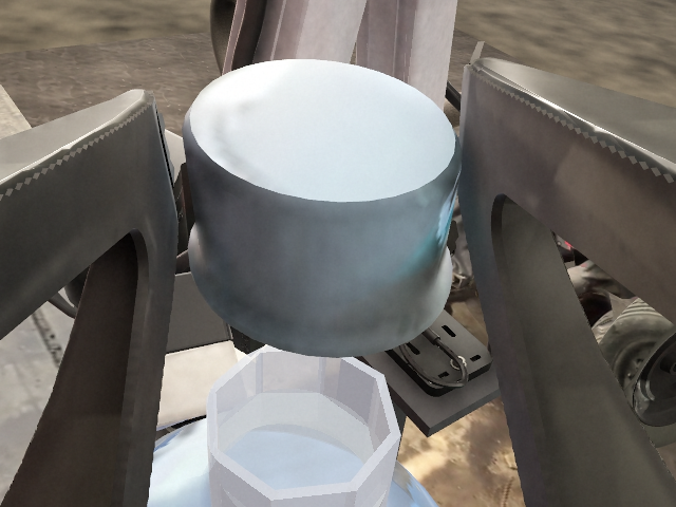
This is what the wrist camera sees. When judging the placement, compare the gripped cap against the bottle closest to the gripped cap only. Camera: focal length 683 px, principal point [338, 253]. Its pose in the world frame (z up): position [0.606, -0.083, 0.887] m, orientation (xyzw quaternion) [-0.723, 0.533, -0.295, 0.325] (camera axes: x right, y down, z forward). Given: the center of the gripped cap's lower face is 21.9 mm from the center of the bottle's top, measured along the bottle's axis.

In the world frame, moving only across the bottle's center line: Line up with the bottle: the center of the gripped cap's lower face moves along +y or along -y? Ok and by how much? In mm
1.1 mm -y
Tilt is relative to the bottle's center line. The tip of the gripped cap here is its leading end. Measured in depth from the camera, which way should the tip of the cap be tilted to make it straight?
Toward the camera
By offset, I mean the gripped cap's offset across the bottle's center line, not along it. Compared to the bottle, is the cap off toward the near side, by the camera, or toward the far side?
Toward the far side, 7.6 mm.
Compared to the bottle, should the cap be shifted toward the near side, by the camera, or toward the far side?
Toward the near side, 7.6 mm.
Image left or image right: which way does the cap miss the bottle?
Image right
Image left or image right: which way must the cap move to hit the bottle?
Image left
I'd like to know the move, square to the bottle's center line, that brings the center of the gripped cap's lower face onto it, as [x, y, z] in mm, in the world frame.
[-7.6, -1.1, 0.0]
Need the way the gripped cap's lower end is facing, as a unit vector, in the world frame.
[0.08, 0.03, -1.00]
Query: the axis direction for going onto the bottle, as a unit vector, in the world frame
[0.00, 0.00, -1.00]
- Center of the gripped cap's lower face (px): [321, 257]
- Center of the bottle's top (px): [303, 411]
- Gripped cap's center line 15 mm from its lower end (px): [330, 164]
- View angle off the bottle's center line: 38.9°
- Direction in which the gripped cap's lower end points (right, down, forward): [-0.09, 0.73, 0.68]
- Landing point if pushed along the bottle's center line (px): [311, 371]
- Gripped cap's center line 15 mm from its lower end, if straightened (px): [329, 158]
